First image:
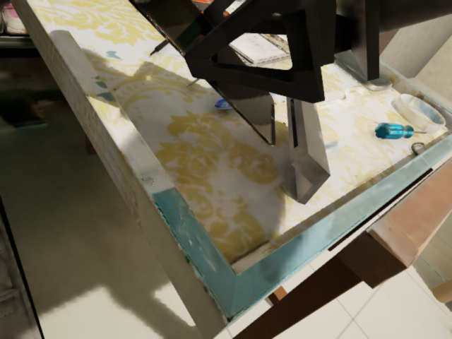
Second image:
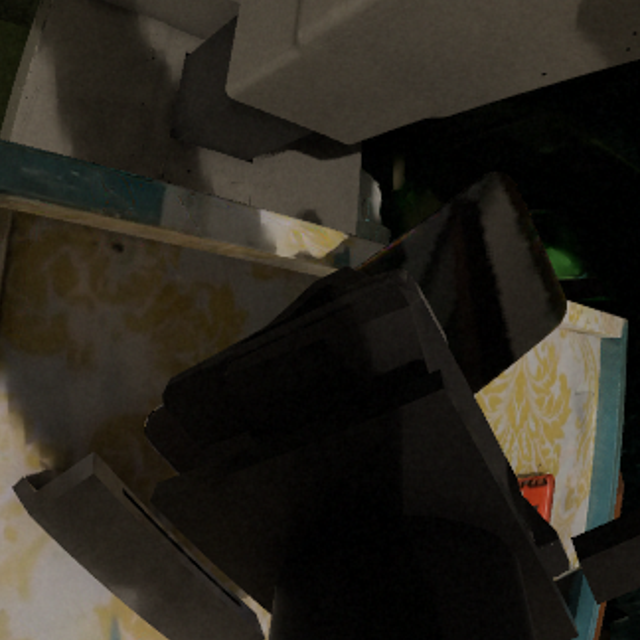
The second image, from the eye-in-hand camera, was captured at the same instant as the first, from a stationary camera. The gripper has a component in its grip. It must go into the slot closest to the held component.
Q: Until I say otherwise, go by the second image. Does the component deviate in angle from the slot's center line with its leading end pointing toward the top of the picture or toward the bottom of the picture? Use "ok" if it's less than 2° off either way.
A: ok
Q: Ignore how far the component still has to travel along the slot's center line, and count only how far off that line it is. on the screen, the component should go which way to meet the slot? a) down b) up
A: a
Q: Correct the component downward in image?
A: Yes
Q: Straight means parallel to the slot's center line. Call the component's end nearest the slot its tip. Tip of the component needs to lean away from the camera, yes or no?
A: No
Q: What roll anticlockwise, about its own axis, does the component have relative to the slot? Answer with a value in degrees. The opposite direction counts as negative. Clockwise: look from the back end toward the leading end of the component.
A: 0
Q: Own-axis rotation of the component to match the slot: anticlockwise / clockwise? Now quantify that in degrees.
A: 0°
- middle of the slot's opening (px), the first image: (293, 120)
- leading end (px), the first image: (274, 122)
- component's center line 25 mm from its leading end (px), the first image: (255, 101)
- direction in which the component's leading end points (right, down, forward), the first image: [0.66, 0.58, 0.47]
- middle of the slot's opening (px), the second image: (186, 555)
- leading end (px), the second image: (196, 493)
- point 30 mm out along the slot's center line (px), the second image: (249, 513)
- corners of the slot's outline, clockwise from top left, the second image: (122, 487), (241, 604), (243, 609), (122, 493)
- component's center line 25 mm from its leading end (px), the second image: (250, 457)
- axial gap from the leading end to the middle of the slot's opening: 18.0 mm
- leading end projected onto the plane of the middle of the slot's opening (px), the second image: (158, 518)
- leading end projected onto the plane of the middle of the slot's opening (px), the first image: (288, 135)
